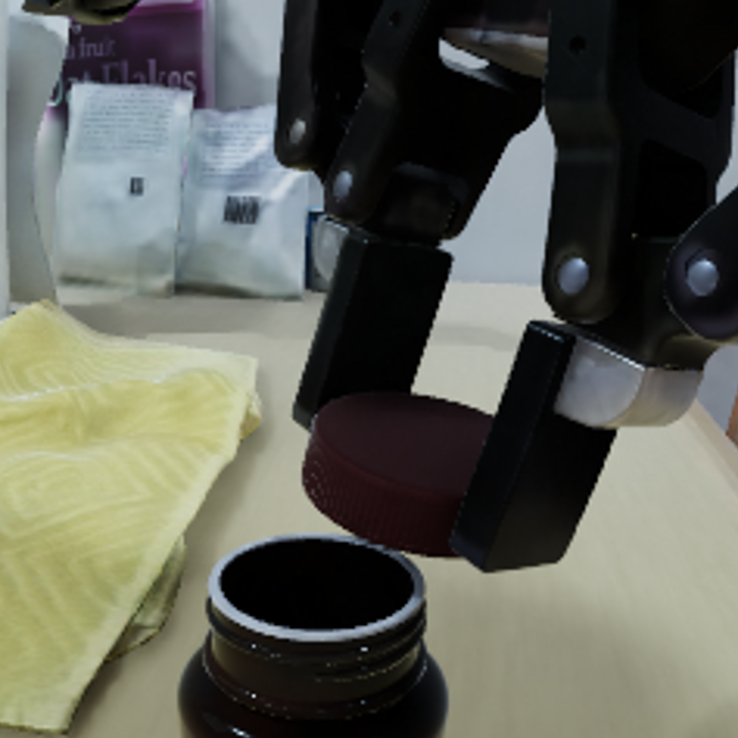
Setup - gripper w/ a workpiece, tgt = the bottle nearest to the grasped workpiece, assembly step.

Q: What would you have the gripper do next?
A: Swing the workpiece's upper end 8° left and 4° away from the camera, pivoting on its bottom. Shift the workpiece 16.2 mm left and 14.7 mm toward the camera. Then guide it straight on.
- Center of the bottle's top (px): [317, 579]
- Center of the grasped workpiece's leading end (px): [419, 493]
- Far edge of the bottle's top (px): [324, 531]
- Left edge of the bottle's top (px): [208, 572]
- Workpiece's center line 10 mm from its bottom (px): [431, 441]
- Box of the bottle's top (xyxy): [207, 532, 426, 637]
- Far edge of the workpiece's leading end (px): [417, 444]
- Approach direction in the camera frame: [0.00, 0.97, 0.24]
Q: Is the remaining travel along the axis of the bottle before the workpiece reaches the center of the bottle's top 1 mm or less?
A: No
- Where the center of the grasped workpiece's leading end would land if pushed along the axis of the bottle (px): [415, 543]
